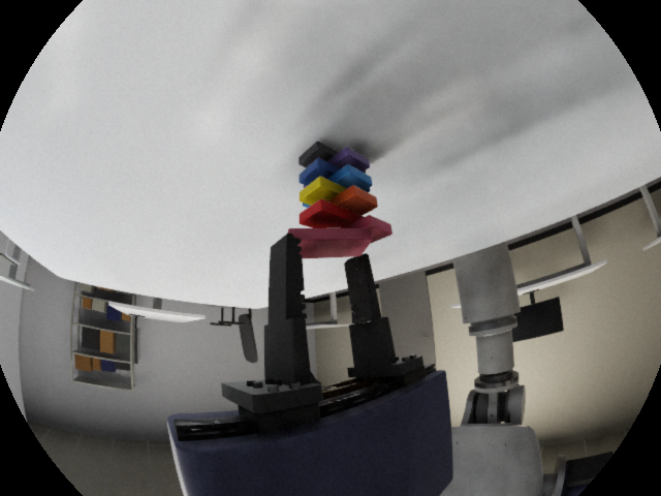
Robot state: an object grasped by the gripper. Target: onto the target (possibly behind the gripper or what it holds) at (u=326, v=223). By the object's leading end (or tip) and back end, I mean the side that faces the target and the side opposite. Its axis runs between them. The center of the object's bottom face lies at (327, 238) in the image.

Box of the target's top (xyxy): [297, 209, 354, 234]
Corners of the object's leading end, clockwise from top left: (288, 227), (371, 227), (358, 246), (284, 248)
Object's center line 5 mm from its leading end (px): (328, 246)
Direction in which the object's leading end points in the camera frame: [-0.18, -0.86, 0.47]
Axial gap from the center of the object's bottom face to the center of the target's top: 9.0 mm
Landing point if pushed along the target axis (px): (326, 222)
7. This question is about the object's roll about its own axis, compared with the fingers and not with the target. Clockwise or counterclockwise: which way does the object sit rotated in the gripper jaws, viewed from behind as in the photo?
Counterclockwise
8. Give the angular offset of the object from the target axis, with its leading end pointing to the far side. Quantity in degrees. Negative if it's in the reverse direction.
8
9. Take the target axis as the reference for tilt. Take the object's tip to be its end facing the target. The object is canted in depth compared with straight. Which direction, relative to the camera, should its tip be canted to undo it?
Toward the camera
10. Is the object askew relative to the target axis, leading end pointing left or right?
Left
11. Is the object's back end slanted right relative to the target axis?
Yes
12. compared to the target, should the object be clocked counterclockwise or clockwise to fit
clockwise
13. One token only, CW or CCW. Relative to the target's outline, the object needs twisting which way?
CW
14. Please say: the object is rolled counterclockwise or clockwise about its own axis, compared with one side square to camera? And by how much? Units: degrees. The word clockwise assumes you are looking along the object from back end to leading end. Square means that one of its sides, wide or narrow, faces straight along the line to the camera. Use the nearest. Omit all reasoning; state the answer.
Clockwise, 20°
